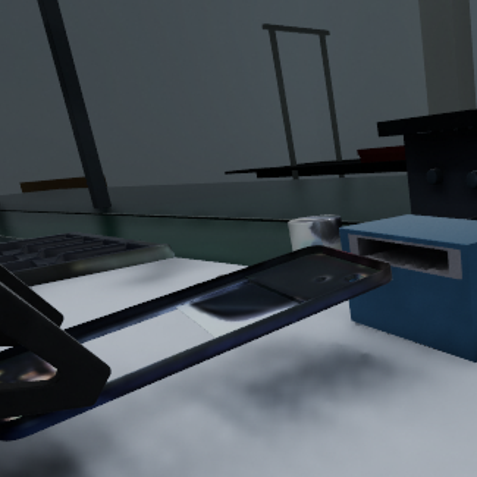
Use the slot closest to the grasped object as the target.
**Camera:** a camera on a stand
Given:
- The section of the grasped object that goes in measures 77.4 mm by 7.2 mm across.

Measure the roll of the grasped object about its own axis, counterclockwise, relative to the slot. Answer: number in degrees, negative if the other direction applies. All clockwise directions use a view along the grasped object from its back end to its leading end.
-3
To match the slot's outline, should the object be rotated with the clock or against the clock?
against
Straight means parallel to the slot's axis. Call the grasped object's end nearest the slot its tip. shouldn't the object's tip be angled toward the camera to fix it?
no
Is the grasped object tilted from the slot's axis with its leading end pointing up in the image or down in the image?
Up
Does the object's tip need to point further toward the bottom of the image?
Yes
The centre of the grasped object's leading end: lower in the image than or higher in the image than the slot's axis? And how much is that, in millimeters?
Higher, 3 mm
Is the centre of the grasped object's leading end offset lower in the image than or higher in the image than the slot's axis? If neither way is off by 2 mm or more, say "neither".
Higher
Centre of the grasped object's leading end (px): (354, 259)
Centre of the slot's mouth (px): (399, 254)
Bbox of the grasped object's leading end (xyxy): [319, 244, 394, 276]
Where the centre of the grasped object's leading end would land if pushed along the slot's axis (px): (397, 249)
